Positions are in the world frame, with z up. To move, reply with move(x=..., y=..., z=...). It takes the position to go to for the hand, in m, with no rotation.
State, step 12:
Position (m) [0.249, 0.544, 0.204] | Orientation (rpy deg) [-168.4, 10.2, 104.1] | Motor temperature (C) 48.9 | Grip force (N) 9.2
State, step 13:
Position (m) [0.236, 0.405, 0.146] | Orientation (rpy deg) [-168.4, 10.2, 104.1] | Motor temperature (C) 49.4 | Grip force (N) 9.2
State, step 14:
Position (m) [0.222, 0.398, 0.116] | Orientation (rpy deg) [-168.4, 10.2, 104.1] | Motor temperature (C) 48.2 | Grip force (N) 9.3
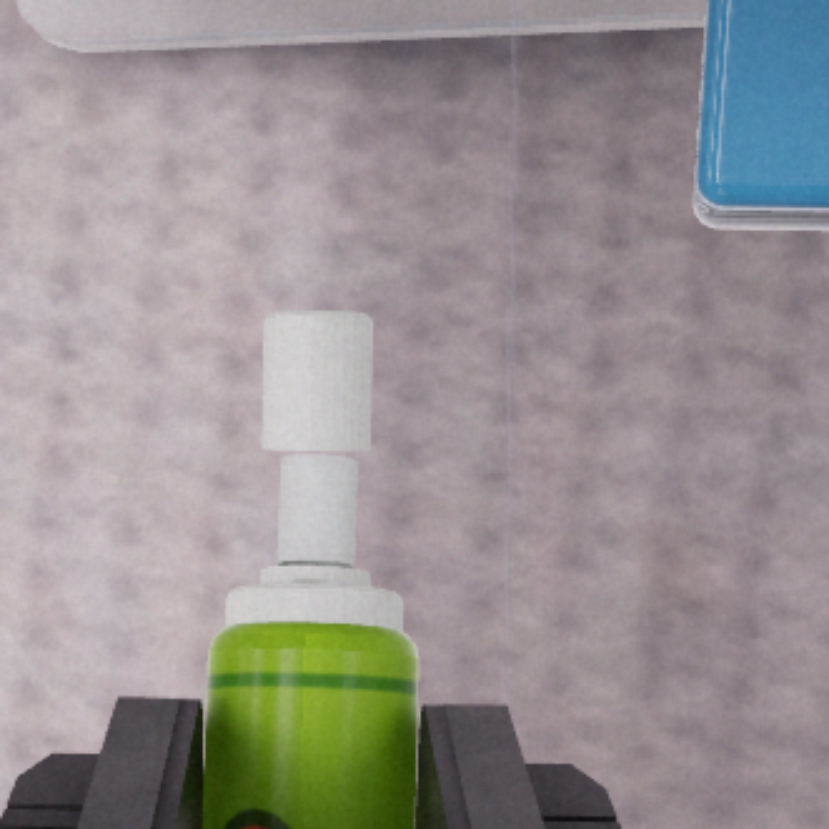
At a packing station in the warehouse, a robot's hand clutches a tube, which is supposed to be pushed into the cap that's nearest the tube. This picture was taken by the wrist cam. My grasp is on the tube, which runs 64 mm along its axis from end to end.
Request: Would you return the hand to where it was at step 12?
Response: move(x=0.249, y=0.544, z=0.204)

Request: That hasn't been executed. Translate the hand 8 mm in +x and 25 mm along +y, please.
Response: move(x=0.230, y=0.423, z=0.116)
